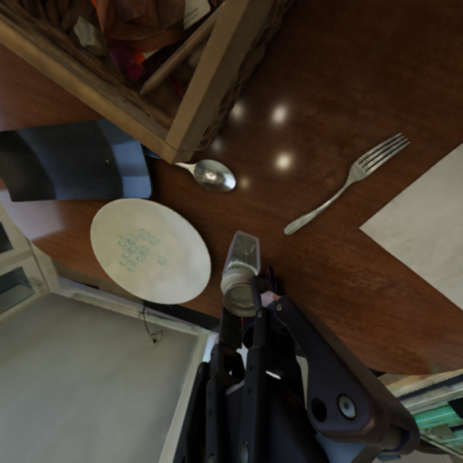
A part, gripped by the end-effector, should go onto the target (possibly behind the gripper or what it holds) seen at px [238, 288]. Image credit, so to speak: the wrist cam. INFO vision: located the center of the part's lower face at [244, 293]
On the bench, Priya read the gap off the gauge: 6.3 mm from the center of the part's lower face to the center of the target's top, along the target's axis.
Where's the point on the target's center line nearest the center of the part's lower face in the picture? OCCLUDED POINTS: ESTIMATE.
[237, 293]

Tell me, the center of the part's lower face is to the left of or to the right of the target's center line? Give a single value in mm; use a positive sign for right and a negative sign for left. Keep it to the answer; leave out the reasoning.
7

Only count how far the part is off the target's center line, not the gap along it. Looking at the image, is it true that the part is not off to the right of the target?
No

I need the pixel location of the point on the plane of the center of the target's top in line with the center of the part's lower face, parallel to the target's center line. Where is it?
[245, 288]

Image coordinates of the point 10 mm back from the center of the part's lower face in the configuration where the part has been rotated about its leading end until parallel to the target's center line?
[244, 301]

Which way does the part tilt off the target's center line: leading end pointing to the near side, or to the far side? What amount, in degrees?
Far side, 2°

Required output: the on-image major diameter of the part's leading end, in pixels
38 px

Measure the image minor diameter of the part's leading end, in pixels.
29 px

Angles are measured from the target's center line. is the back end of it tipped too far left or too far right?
right

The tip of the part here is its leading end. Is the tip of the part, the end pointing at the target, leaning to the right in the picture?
No

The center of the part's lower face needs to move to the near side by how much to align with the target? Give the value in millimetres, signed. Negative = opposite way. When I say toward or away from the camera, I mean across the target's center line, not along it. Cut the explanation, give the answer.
-2
